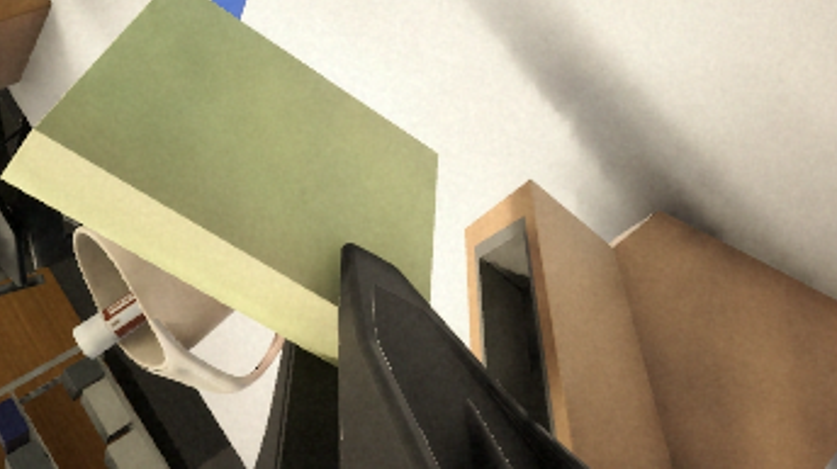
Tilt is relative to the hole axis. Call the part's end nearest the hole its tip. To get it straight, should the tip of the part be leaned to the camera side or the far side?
Lean it 5° to the far side.

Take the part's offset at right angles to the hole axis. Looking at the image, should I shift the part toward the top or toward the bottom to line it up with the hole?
Shift it toward the bottom of the image.

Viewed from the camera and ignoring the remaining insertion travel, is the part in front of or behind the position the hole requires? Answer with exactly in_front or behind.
behind
